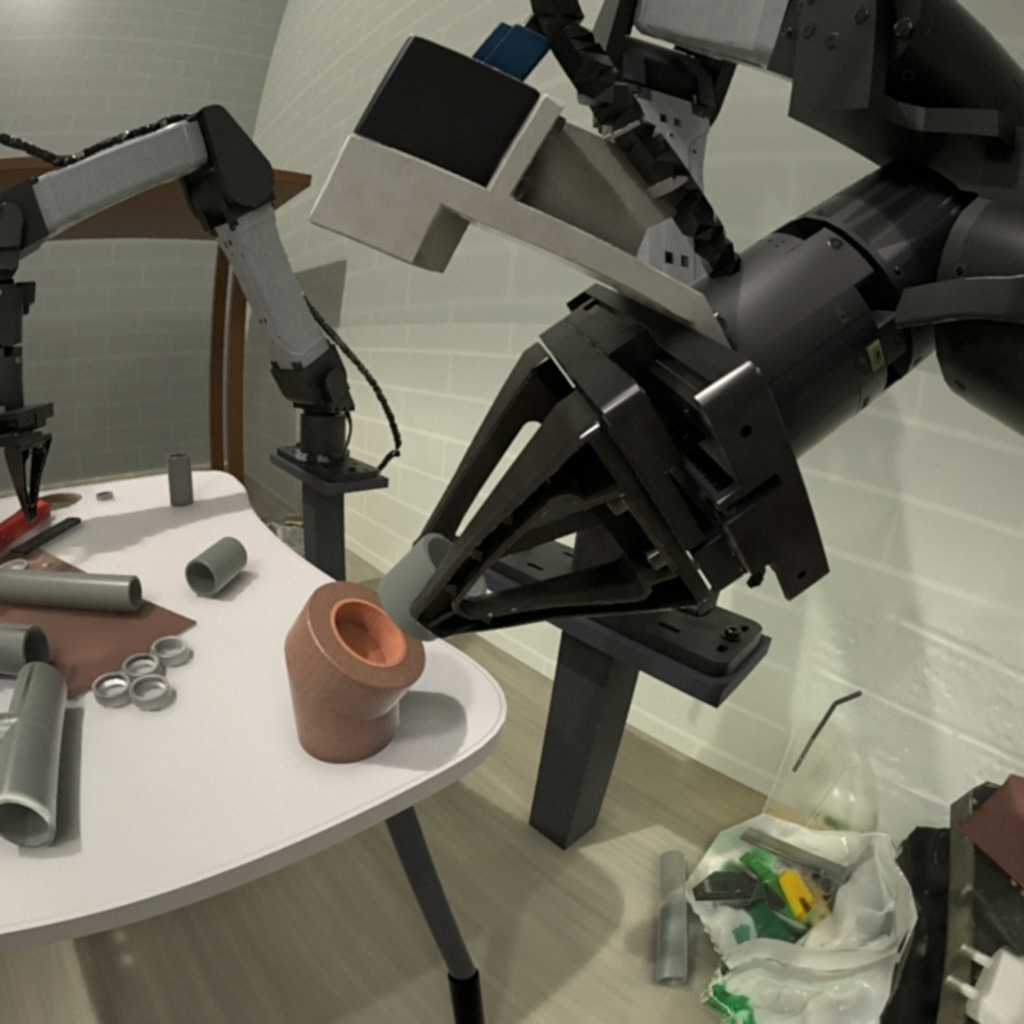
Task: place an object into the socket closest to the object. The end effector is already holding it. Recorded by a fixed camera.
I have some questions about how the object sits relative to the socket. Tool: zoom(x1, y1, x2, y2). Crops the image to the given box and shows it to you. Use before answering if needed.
zoom(250, 490, 560, 800)
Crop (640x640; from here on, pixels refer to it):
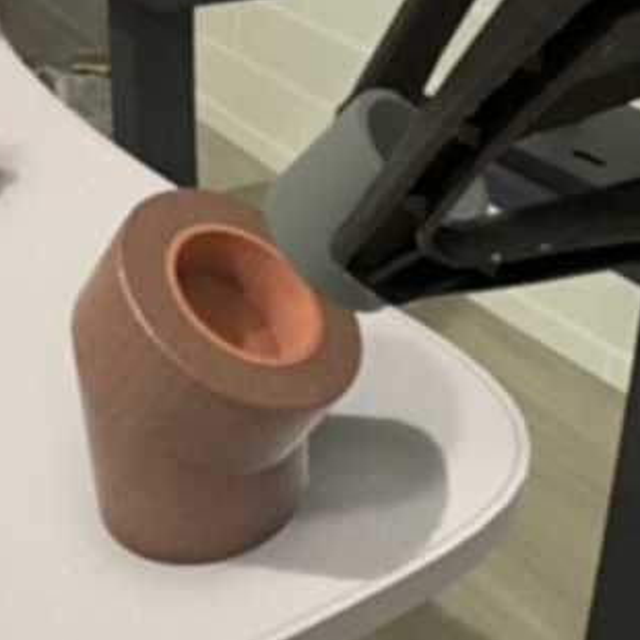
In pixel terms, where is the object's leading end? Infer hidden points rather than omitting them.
[331, 243]
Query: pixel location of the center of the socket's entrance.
[246, 291]
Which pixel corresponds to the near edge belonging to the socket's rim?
[212, 332]
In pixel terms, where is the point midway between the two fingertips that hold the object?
[359, 210]
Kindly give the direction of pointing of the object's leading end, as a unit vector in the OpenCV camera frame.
[-0.70, 0.65, 0.30]
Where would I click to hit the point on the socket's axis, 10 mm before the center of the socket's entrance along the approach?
[272, 258]
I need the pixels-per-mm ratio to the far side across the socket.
3.4
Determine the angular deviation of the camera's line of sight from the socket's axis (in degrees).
51
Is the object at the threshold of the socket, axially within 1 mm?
no
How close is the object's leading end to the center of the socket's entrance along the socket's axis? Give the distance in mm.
32.3 mm
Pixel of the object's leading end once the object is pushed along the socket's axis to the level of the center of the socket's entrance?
[234, 362]
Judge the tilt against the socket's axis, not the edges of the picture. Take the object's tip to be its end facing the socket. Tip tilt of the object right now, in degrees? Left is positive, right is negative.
+7°
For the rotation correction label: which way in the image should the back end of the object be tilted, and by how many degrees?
Left, 7°
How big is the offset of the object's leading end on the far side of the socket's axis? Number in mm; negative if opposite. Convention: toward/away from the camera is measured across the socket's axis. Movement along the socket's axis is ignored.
-17.3
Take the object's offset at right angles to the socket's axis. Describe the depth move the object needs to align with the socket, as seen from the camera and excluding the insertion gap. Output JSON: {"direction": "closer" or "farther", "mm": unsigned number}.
{"direction": "farther", "mm": 17.3}
